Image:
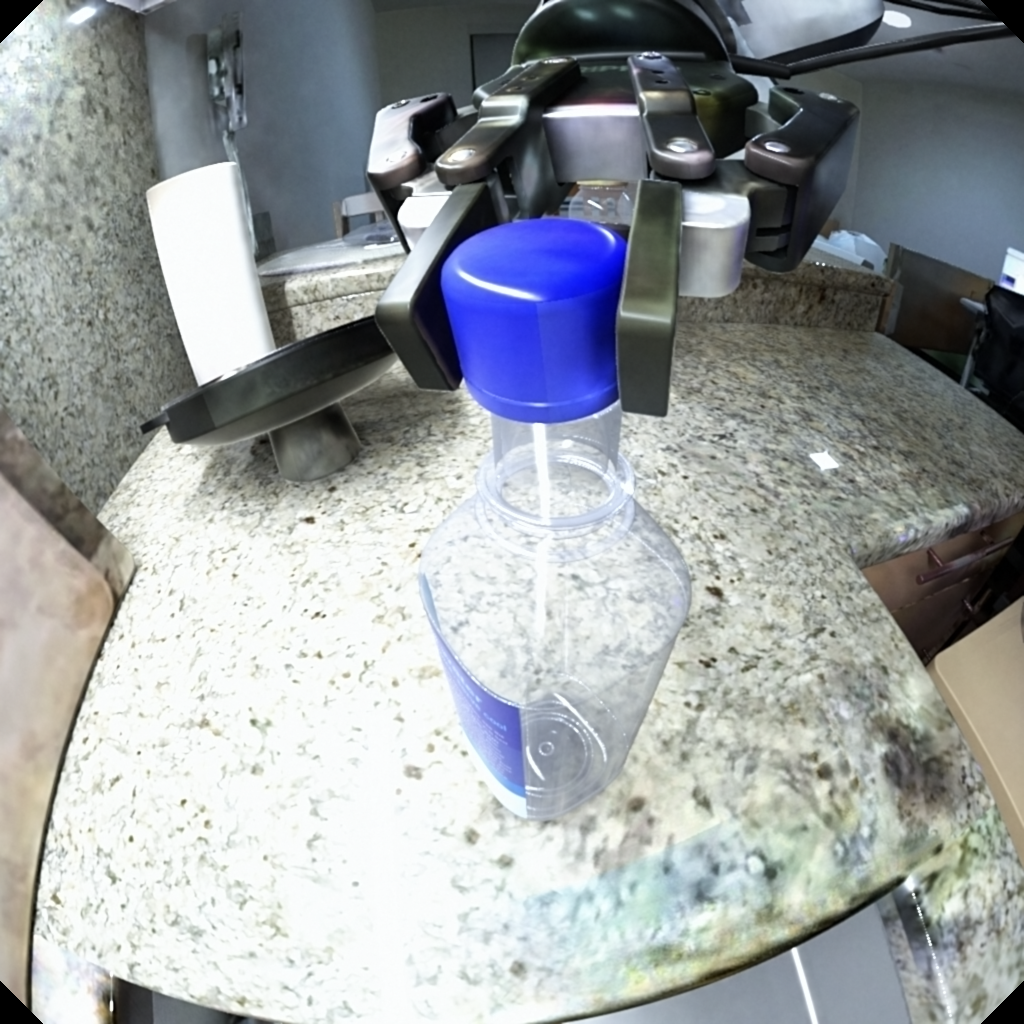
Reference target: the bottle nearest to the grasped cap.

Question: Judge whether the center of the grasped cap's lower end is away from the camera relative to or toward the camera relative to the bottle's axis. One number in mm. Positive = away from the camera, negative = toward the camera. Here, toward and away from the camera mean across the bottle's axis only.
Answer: -1.5
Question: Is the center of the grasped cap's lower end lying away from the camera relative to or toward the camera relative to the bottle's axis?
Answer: Toward
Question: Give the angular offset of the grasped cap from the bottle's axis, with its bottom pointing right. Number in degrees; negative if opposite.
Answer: 4
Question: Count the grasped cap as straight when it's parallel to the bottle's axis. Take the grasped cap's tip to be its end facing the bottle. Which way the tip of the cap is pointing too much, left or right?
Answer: It points too much to the right.
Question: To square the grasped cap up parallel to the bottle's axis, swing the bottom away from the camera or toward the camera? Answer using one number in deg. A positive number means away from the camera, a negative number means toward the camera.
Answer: -15
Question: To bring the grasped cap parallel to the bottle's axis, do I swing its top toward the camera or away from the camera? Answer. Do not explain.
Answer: Away
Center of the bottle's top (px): (556, 391)
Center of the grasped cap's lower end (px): (549, 364)
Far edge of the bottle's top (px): (555, 365)
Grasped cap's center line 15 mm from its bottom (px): (541, 292)
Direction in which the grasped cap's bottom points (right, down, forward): [0.14, 0.57, 0.81]
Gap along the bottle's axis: 6.0 mm
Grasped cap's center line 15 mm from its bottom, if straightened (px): (549, 283)
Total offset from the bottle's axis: 1.9 mm
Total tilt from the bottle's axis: 16 degrees
